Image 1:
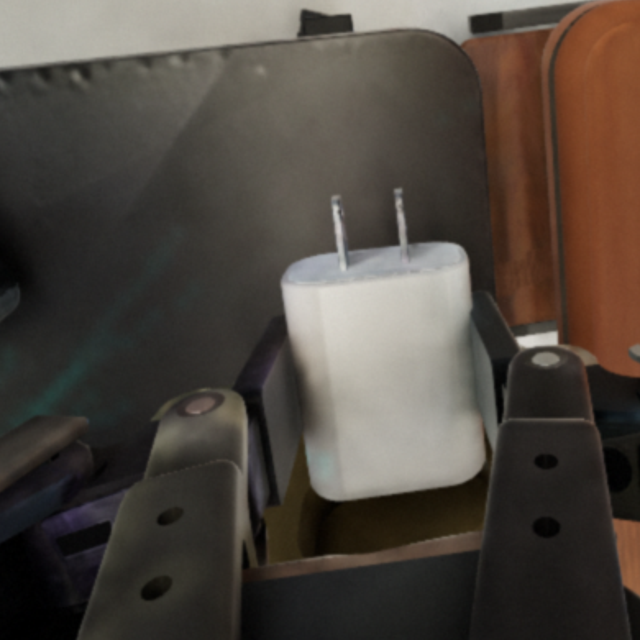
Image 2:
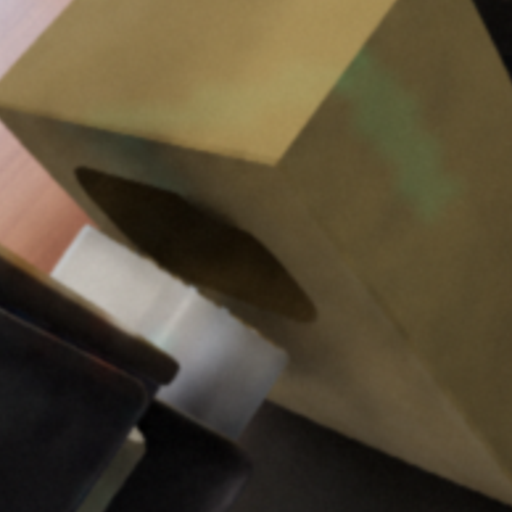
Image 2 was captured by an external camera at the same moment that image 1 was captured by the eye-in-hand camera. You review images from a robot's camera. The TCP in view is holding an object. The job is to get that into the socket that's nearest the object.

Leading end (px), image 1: x=399, y=460
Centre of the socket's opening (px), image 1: x=395, y=496
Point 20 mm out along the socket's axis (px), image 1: x=374, y=424
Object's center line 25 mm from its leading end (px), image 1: x=387, y=357
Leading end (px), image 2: x=184, y=287
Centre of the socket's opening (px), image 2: x=188, y=243
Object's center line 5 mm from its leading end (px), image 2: x=165, y=315
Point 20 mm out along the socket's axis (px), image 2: x=103, y=355
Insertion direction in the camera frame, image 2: [0.56, -0.72, 0.40]
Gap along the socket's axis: 4.3 mm
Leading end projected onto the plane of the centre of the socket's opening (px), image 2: x=201, y=264
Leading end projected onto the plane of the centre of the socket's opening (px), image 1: x=403, y=474

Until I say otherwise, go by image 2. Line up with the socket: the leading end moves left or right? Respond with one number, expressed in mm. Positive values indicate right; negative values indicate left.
-3.2

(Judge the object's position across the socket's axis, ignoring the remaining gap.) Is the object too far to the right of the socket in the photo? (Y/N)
Y

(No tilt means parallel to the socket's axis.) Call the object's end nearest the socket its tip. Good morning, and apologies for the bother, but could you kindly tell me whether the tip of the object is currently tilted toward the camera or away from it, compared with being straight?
Toward

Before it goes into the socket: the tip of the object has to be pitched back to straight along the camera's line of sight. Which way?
Away from the lens

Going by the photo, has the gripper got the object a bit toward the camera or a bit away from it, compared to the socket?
A bit away from the camera, 5.0 mm.

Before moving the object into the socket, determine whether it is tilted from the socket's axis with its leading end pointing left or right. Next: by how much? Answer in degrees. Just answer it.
Left, 3°

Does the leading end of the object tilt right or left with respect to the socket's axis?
Left
